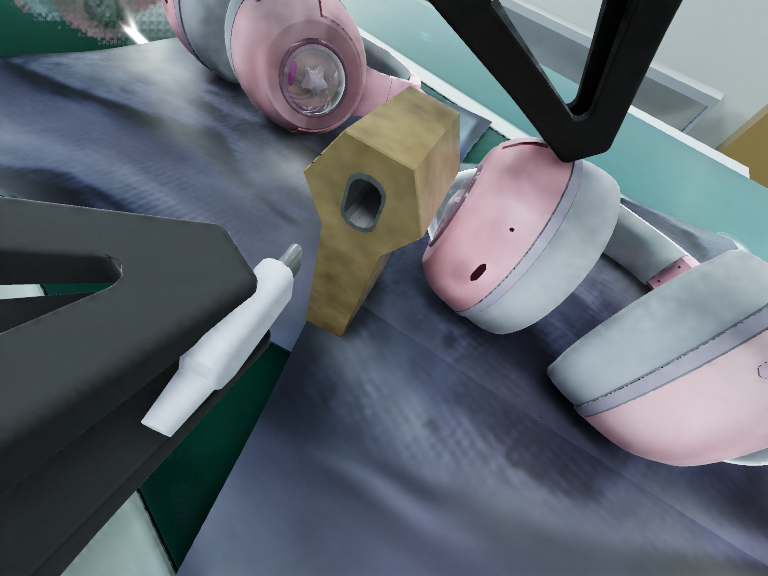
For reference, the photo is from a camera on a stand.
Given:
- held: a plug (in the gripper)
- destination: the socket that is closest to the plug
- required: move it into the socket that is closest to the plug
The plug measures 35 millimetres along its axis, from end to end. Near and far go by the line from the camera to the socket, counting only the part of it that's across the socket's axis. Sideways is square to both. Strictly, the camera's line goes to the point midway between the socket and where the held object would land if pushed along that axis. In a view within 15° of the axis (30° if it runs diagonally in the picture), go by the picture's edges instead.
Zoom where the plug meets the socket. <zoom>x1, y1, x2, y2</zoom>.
<zoom>60, 40, 490, 470</zoom>
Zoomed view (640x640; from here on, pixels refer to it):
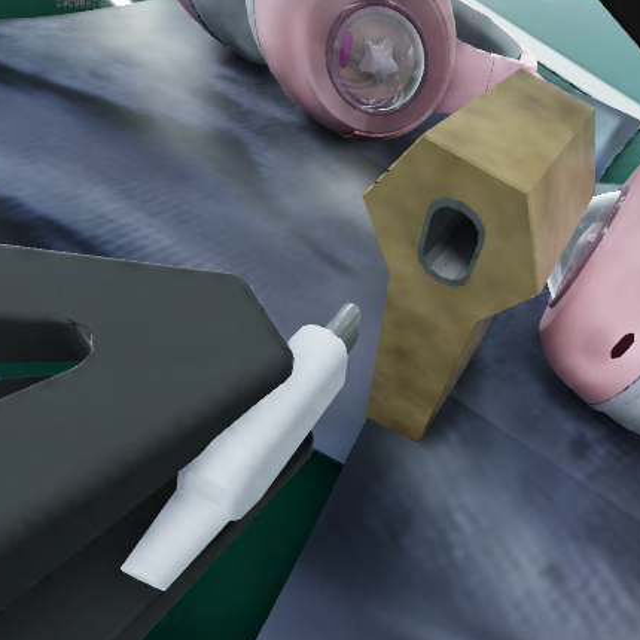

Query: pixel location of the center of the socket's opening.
(449, 245)

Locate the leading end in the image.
(351, 324)

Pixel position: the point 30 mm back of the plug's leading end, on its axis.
(183, 530)

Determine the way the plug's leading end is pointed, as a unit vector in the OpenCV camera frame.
[0.31, -0.69, 0.66]

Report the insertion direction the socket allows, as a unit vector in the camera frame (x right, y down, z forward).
[0.39, -0.67, 0.64]

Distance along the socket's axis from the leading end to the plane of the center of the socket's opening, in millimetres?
28.3 mm

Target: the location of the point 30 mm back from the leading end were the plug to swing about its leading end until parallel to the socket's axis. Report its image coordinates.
(161, 520)

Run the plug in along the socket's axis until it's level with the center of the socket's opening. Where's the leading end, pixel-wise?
(443, 229)

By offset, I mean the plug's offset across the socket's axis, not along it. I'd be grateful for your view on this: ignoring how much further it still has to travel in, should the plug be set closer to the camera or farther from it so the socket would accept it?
farther

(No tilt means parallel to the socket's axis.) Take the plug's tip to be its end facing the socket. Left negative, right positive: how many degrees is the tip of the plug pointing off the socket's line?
-4°
